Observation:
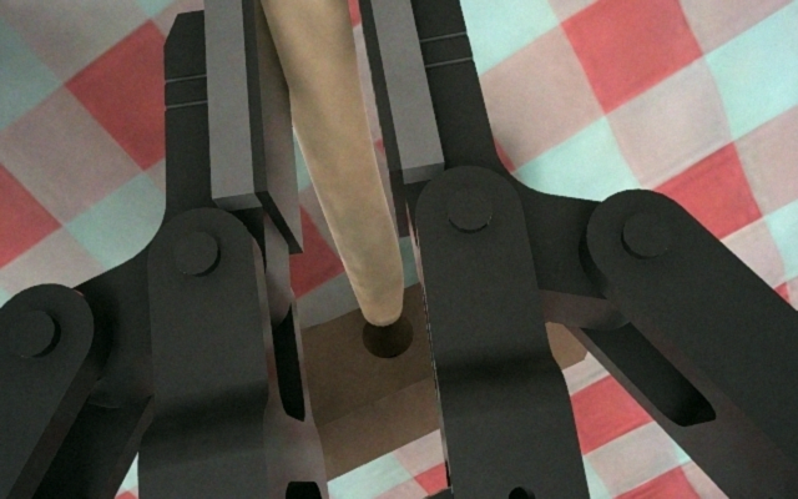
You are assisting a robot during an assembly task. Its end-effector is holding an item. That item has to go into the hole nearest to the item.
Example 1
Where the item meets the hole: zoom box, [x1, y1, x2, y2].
[270, 160, 500, 390]
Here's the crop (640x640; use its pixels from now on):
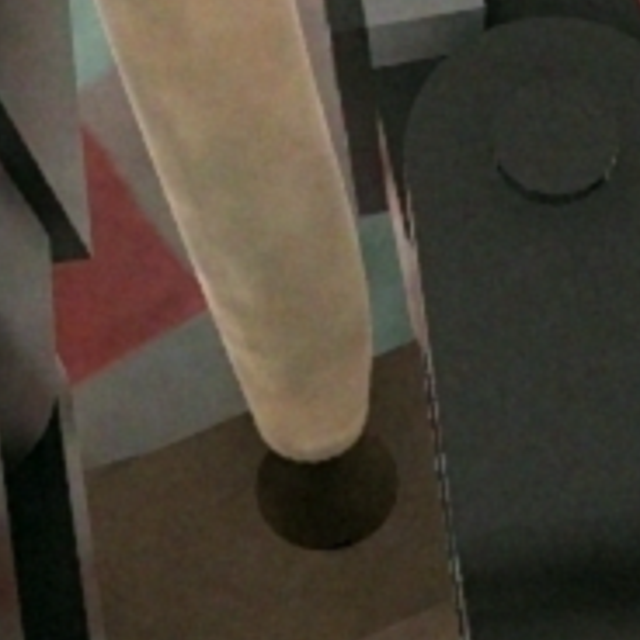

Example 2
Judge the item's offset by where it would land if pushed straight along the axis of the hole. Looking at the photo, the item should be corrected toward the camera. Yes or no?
Yes

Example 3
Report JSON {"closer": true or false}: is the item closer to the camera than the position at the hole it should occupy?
{"closer": false}

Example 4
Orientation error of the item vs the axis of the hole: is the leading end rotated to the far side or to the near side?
far side

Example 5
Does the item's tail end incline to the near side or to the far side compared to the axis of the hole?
near side
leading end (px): (311, 410)
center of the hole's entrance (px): (326, 484)
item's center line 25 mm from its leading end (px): (290, 310)
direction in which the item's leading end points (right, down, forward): [0.06, 0.47, 0.88]
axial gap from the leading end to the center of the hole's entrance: 6.6 mm
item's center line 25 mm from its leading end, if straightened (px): (289, 293)
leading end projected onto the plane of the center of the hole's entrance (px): (316, 436)
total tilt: 4°
